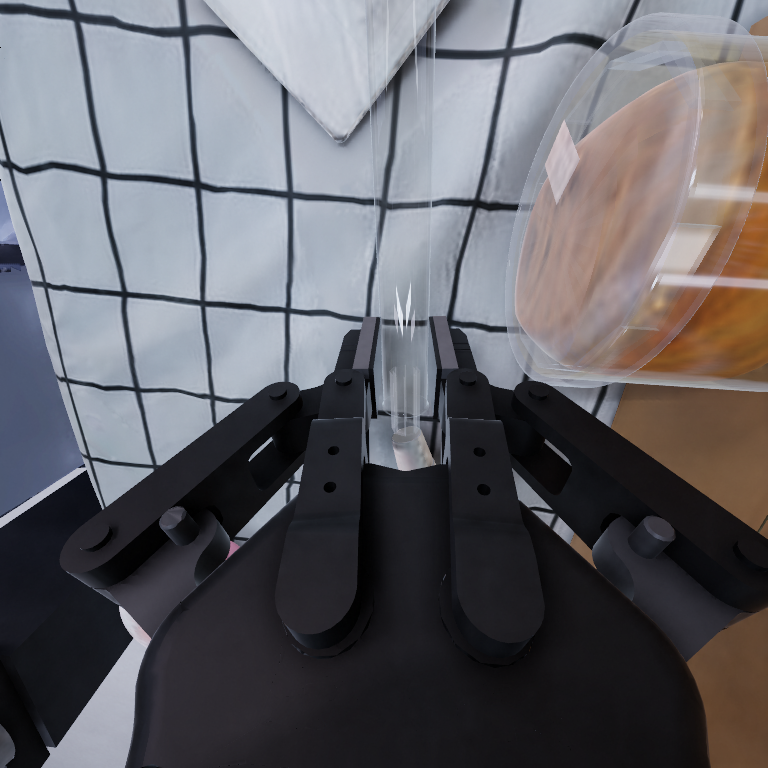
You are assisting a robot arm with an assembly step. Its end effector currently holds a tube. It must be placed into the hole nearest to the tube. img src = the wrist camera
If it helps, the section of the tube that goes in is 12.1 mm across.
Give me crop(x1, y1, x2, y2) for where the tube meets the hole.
crop(330, 360, 460, 490)
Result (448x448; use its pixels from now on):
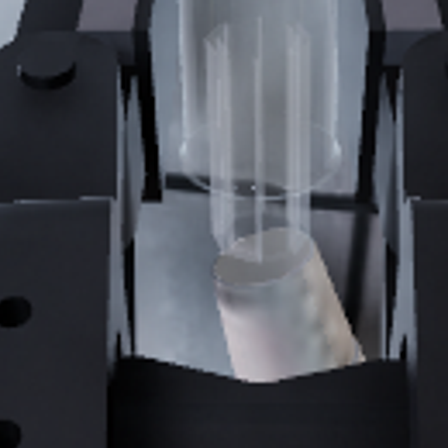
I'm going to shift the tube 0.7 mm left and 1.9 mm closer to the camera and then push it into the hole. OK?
No. That move goes the wrong way. Tilt the tube's rear end 14 degrees left and 8 degrees farther from the camera, pivoting on its leading end. Shift the tube 0.7 mm left and 1.9 mm farther from the camera. Then slide it straight in.
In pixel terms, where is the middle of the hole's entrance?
(262, 256)
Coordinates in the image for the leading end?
(260, 234)
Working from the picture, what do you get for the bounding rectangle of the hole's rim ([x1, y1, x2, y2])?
[216, 229, 309, 284]
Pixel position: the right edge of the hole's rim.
(309, 241)
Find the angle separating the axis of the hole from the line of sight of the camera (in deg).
60 degrees
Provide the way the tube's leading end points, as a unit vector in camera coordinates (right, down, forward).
[0.04, 0.88, 0.46]
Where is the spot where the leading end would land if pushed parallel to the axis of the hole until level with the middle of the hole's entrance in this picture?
(269, 261)
